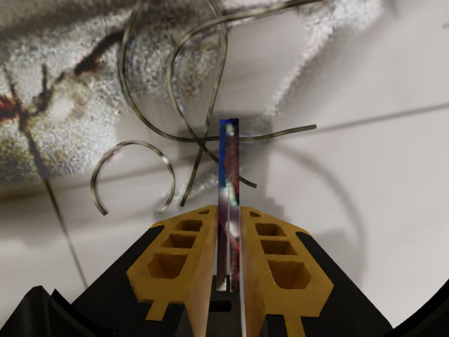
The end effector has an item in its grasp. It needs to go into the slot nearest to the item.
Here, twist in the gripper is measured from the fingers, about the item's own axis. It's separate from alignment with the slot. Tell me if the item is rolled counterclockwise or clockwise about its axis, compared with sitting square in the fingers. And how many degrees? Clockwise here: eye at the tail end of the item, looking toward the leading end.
counterclockwise, 0.3 degrees

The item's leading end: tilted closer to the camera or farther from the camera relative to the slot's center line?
closer

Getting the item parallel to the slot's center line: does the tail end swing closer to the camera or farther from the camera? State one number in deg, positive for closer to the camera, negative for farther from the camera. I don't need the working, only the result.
4.1

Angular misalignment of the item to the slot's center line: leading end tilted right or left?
left

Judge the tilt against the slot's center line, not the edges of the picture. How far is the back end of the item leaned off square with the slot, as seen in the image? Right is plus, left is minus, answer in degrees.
5.2°

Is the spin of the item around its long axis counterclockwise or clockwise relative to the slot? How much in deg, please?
counterclockwise, 0.6 degrees

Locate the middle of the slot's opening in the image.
(216, 306)

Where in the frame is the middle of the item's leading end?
(228, 290)

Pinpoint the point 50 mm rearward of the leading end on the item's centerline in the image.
(228, 212)

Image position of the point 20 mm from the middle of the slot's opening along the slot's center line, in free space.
(213, 278)

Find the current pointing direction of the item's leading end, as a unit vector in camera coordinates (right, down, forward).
[0.00, 1.00, 0.07]

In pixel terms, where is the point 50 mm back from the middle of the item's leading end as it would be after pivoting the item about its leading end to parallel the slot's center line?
(221, 215)

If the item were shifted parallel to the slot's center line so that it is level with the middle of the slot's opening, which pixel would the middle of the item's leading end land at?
(229, 305)
